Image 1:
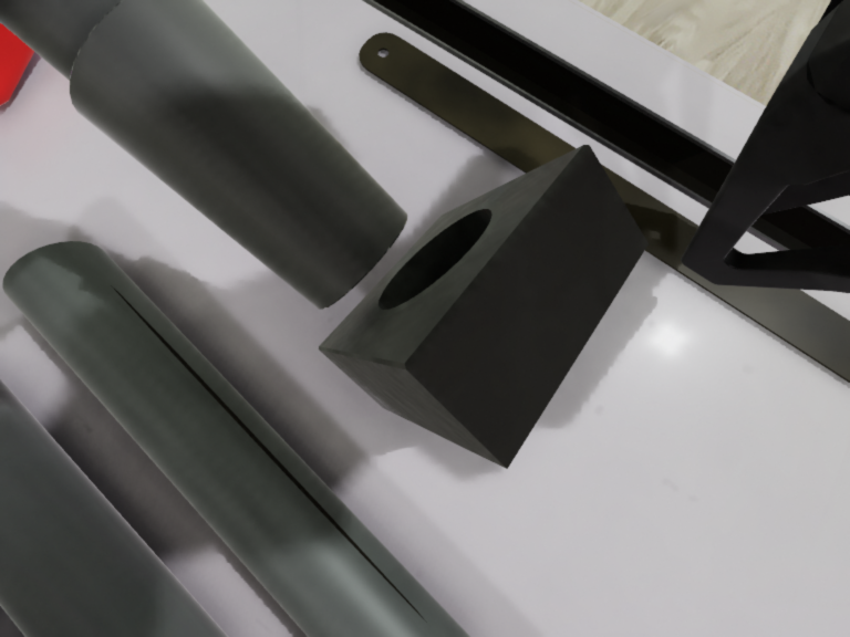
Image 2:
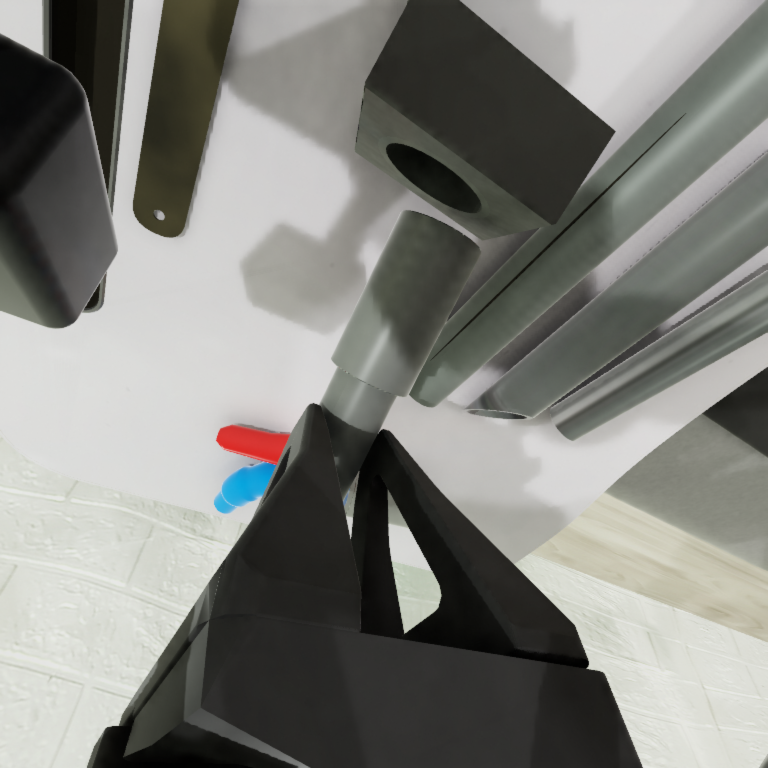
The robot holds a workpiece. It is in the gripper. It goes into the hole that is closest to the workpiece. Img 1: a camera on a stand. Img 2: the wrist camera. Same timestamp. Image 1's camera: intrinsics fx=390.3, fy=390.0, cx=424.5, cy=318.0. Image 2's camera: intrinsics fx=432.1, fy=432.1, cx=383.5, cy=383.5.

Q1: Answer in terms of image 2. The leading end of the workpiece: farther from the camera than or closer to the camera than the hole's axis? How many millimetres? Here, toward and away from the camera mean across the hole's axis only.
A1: 6.1 mm farther

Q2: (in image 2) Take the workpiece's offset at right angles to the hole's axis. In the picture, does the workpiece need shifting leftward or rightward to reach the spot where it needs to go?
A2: It needs shifting leftward.

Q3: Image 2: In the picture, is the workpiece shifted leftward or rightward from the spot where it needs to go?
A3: It's shifted rightward.

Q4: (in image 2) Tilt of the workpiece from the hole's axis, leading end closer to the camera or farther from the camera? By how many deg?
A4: 1° farther

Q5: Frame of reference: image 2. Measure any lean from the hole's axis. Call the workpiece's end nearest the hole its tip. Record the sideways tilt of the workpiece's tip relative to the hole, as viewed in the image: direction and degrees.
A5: Left, 5°

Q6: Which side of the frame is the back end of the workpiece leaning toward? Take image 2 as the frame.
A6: Right
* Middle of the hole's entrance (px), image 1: (431,258)
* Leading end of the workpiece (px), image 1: (362,260)
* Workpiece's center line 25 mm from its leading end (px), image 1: (261,167)
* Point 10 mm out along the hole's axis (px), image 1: (400,221)
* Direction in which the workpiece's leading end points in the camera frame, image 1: [0.68, 0.63, 0.37]
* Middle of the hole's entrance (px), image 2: (433,180)
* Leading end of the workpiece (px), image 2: (441,233)
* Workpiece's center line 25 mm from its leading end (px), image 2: (402,310)
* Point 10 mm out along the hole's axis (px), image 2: (414,213)
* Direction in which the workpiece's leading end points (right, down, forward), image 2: [0.45, -0.88, -0.15]
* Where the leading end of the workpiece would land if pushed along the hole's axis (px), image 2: (458,204)
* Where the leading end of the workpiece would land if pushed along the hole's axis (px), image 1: (392,293)

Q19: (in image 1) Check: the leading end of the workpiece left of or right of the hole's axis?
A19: Left

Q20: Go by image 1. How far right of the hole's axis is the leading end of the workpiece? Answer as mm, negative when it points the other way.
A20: -11.2
